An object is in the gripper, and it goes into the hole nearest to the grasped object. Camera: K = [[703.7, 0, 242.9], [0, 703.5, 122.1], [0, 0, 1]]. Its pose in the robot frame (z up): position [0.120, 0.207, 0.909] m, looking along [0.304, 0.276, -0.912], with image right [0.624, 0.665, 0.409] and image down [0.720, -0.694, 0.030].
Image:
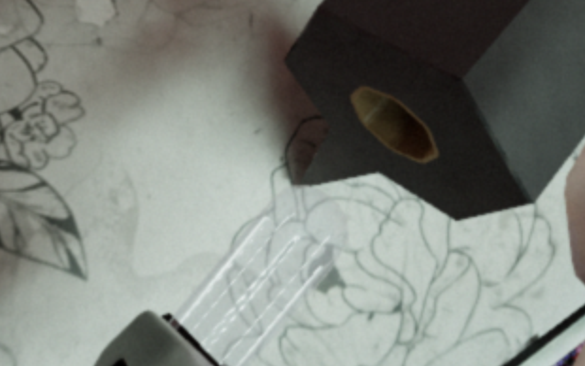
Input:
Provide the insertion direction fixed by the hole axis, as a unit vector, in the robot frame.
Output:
[0.00, 1.00, 0.00]
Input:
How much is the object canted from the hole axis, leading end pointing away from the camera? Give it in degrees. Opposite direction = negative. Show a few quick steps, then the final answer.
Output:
If it were straight, the object would be seen about 74° from end-on
It's seen about 86° from end-on
Its rear end leans 86 - 74 = 12° farther from the camera, so its leading end points closer to the camera
So: -12
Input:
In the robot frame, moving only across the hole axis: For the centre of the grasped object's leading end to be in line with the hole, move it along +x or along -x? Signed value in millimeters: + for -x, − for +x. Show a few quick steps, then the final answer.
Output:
Move right ≈ -0.1 mm, along [0.88, 0.00, 0.47]
Move farther from the camera ≈ -6.3 mm, along [0.47, 0.00, -0.88]
x: -0.1 × 0.88 + -6.3 × 0.47 = -3.0 mm
So: 3.0
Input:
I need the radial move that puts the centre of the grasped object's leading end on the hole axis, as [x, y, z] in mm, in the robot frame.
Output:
[-3.1, 0.0, 5.5]
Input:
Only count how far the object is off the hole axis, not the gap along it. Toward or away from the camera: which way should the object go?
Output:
Toward the camera
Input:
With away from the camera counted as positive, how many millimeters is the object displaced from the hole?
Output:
6.3 mm
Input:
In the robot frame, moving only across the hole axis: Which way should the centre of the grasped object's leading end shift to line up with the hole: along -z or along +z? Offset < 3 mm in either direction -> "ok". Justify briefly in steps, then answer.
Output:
Move right ≈ -0.1 mm, along [0.88, 0.00, 0.47]
Move farther from the camera ≈ -6.3 mm, along [0.47, 0.00, -0.88]
z: -0.1 × 0.47 + -6.3 × -0.88 = 5.5 mm
So: +z
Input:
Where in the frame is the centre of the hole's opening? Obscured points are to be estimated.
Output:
(392, 125)
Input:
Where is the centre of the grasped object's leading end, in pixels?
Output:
(330, 197)
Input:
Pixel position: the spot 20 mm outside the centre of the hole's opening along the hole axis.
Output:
(331, 196)
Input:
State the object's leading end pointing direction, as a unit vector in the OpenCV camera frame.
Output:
[0.65, -0.75, 0.08]
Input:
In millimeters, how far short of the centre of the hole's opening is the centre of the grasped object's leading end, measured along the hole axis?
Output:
18.5 mm
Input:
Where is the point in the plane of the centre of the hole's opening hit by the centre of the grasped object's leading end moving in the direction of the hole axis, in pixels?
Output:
(385, 135)
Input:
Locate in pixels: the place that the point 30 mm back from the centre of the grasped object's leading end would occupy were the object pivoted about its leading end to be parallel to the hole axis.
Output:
(232, 309)
